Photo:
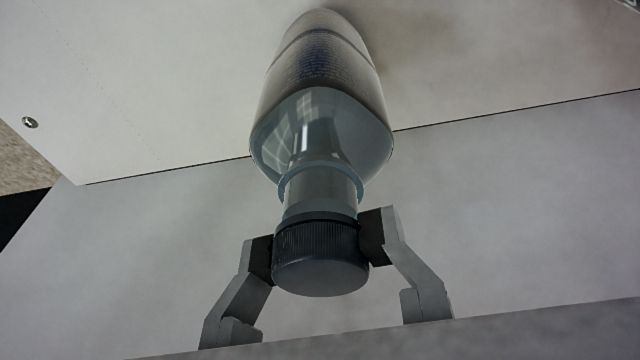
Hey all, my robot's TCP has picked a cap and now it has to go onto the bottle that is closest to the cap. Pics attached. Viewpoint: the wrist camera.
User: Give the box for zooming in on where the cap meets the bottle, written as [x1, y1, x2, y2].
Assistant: [260, 160, 390, 290]
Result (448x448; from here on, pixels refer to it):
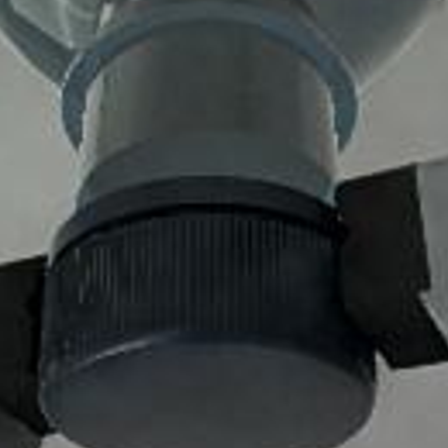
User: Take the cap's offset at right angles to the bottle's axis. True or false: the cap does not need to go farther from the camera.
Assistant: True
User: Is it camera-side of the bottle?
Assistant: No.
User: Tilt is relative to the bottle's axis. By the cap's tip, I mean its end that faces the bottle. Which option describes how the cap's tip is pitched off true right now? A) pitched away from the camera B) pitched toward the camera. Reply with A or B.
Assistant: B
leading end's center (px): (208, 265)
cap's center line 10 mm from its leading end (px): (208, 341)
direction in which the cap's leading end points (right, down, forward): [0.00, -0.77, 0.64]
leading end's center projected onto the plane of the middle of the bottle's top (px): (208, 242)
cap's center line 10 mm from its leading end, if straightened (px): (208, 338)
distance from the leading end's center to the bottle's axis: 5.1 mm
